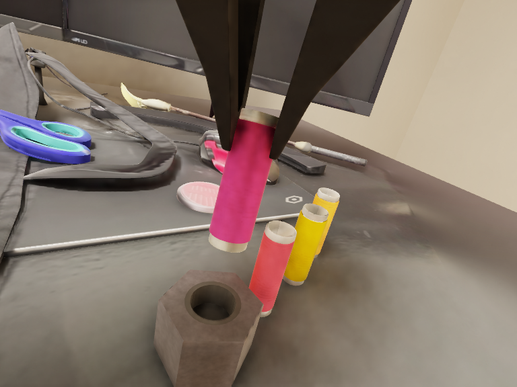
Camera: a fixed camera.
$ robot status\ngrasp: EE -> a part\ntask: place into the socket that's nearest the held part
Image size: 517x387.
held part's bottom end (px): [227, 244]
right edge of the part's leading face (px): [246, 248]
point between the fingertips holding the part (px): [252, 148]
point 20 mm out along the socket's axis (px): [220, 267]
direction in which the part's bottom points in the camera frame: [-0.26, 0.95, 0.19]
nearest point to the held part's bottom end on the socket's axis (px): [224, 249]
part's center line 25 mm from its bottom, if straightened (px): [238, 193]
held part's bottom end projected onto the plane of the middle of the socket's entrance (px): [216, 294]

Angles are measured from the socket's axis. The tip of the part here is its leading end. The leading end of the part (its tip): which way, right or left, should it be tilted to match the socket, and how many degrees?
Right, 2°

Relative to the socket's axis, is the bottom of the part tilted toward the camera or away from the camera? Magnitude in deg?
13° toward

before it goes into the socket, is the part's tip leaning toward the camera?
yes

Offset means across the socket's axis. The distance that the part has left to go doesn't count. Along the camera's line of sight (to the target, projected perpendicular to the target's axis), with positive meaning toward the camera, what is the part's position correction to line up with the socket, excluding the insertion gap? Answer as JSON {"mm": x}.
{"mm": 4}
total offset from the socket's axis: 4 mm
